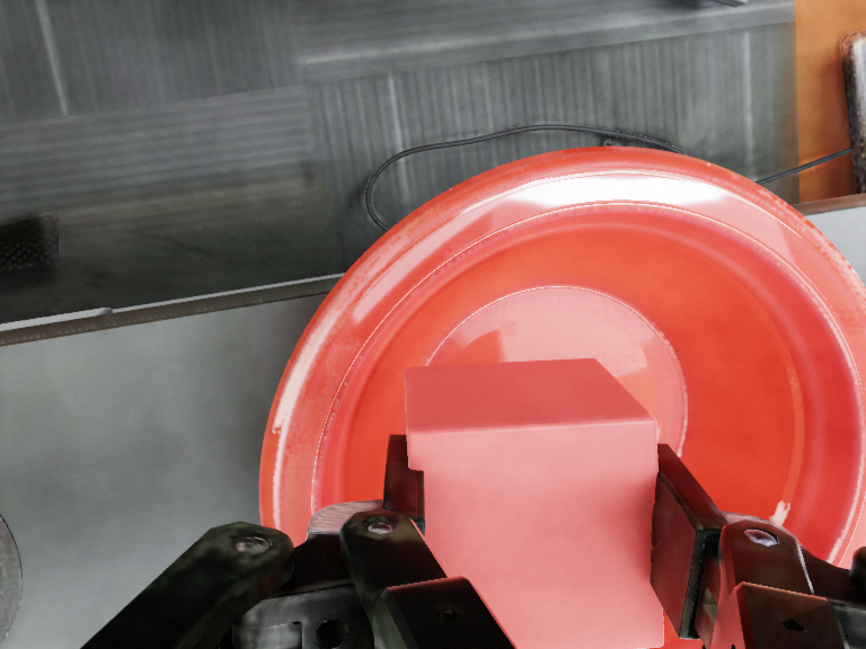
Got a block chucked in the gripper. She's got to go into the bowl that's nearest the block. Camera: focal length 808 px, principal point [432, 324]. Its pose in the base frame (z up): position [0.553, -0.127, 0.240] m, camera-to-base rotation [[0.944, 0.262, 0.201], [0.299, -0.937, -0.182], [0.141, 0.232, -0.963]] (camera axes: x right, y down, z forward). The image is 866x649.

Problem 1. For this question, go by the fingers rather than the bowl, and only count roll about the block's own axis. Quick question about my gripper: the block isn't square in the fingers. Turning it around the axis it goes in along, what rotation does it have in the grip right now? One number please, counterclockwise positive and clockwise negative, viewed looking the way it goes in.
5°
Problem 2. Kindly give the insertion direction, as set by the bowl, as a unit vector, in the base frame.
[0.00, 0.00, -1.00]
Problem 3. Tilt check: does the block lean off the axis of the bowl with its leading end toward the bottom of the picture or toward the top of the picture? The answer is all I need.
down
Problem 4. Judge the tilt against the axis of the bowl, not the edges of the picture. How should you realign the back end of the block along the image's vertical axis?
Tilt it down
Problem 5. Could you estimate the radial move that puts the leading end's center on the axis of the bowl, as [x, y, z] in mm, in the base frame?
[31.6, -6.5, 0.0]
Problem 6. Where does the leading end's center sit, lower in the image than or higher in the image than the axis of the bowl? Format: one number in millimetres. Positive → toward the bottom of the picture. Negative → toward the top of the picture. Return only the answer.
-16
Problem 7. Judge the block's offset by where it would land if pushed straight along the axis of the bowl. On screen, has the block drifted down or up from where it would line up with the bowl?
Up
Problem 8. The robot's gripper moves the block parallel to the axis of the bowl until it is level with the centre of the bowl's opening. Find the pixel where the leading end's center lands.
[499, 442]
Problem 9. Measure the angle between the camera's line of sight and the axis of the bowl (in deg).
32
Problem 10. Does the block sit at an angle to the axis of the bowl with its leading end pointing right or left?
right
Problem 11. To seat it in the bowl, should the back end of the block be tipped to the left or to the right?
right
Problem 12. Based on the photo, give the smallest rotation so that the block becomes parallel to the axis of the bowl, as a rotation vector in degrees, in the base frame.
[2, 7, 0]
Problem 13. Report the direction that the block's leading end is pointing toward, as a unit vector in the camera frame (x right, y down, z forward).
[-0.04, -0.16, 0.99]
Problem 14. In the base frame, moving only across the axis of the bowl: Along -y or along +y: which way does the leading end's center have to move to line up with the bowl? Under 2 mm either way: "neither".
-y
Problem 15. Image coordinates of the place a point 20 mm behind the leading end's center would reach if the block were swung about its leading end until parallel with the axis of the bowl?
[525, 487]
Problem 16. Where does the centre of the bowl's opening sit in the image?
[602, 492]
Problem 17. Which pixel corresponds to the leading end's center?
[505, 453]
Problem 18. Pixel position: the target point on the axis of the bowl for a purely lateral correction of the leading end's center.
[611, 504]
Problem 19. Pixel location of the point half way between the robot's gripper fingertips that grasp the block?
[522, 478]
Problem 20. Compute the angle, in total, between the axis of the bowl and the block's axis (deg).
7
